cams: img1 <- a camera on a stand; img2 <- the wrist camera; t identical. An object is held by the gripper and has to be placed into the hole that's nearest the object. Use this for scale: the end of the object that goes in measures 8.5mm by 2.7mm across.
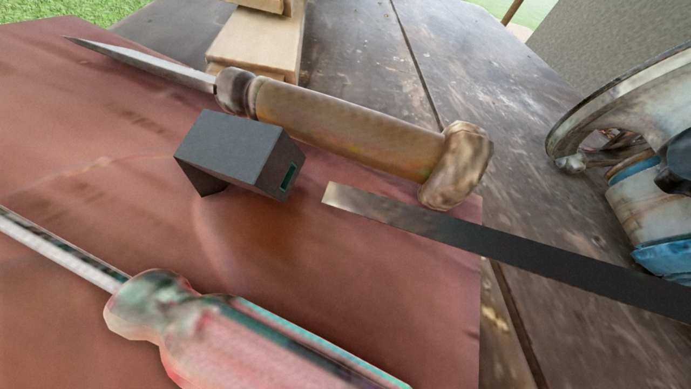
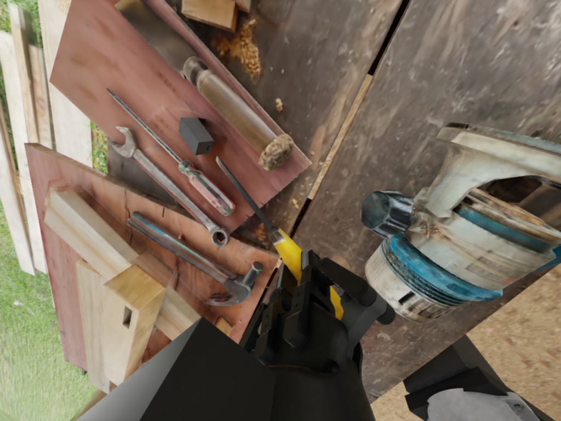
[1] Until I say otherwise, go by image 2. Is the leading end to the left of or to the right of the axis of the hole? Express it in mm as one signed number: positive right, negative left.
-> 1.7
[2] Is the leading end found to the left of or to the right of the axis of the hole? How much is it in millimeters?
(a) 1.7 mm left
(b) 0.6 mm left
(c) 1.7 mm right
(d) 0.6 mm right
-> c
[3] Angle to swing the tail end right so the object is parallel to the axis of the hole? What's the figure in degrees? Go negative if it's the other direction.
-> -2
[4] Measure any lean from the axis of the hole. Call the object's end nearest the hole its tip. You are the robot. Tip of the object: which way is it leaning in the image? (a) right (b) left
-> b
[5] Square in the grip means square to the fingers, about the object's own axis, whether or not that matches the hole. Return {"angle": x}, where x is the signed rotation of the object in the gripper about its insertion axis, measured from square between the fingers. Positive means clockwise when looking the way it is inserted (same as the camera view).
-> {"angle": -31}
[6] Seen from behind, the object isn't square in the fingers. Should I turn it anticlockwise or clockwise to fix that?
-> clockwise
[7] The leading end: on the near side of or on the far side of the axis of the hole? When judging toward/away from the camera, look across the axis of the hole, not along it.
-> far side
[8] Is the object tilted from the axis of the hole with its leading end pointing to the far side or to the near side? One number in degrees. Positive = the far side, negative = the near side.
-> 0
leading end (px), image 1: [325, 191]
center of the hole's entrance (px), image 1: [288, 177]
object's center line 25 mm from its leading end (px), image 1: [391, 212]
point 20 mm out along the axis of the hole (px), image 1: [334, 192]
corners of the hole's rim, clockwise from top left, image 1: [291, 163], [296, 168], [285, 190], [280, 186]
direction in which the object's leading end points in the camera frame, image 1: [-0.92, -0.29, 0.28]
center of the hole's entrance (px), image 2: [207, 148]
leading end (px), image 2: [216, 157]
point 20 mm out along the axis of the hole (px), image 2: [216, 160]
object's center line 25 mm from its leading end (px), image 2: [228, 173]
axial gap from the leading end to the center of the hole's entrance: 15.6 mm
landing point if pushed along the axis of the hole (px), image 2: [209, 148]
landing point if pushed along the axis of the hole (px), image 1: [290, 180]
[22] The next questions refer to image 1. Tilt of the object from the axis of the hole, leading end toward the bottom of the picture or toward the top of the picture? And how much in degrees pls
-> 1° down
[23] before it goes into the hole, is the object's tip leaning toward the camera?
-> yes
